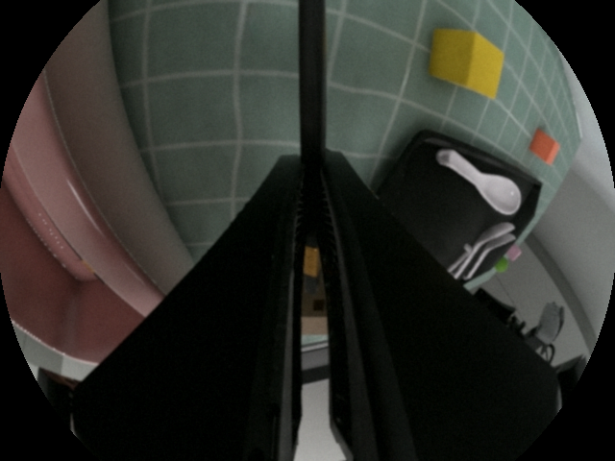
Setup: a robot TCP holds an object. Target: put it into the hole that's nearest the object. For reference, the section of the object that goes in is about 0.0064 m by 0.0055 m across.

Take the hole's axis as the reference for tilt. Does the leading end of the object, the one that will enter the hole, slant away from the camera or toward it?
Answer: away
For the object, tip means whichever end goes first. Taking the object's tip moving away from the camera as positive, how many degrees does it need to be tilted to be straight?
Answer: -1.7°
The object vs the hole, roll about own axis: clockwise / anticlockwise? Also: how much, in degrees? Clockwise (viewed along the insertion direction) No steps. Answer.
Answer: 20.6 degrees clockwise
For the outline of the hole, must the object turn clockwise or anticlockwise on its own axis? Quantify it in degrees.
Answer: 20.6 degrees anticlockwise
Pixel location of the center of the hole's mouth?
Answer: [319, 305]
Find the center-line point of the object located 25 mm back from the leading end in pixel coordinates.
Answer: [312, 259]
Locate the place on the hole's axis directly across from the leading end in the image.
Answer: [320, 289]
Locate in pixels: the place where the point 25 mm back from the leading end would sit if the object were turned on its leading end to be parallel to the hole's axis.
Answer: [313, 258]
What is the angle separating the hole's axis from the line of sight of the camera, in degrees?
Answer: 25.0
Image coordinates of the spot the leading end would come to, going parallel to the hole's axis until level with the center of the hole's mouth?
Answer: [312, 305]
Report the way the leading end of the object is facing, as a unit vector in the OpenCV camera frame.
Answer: [0.01, 0.69, 0.73]
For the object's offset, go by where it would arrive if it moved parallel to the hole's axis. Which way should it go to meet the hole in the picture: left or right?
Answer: Right
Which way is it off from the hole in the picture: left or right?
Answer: Left
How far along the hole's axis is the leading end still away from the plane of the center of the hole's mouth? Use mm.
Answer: 18.5 mm
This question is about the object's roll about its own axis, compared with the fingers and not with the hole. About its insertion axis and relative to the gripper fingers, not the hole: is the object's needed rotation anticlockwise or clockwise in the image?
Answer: anticlockwise
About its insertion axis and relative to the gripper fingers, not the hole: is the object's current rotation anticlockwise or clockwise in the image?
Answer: clockwise
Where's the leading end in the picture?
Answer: [312, 289]
